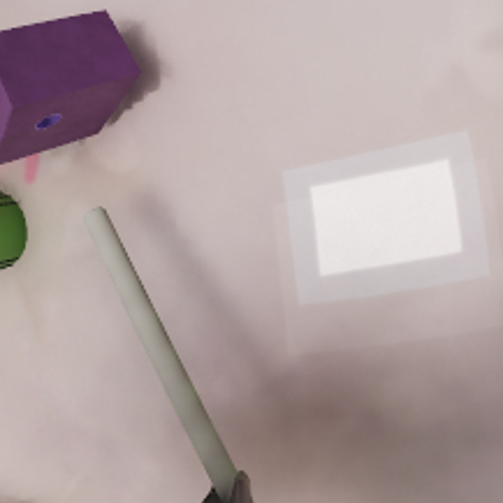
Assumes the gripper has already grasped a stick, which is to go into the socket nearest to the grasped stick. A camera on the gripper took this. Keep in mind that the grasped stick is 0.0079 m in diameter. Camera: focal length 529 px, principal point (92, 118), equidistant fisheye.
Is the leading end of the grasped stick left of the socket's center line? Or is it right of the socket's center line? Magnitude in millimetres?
right, 1 mm
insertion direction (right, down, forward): [-0.42, -0.85, 0.32]
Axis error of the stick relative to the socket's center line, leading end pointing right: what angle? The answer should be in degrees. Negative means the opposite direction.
0
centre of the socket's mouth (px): (48, 121)
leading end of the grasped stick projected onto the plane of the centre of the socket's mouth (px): (50, 122)
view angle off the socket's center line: 70°
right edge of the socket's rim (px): (60, 116)
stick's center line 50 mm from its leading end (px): (162, 354)
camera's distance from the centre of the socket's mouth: 17.8 cm
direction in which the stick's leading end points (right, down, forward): [-0.40, -0.77, 0.49]
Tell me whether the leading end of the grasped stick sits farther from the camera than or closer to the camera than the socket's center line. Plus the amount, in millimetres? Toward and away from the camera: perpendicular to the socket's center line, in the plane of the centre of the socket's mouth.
Can't tell exactly from this view: somewhere between 6 mm closer and 4 mm farther. I'd look again from closer, or from another side.
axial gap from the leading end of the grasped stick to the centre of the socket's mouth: 34 mm
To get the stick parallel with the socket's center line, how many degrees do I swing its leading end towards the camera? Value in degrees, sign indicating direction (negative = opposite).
11
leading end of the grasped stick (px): (93, 213)
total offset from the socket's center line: 2 mm
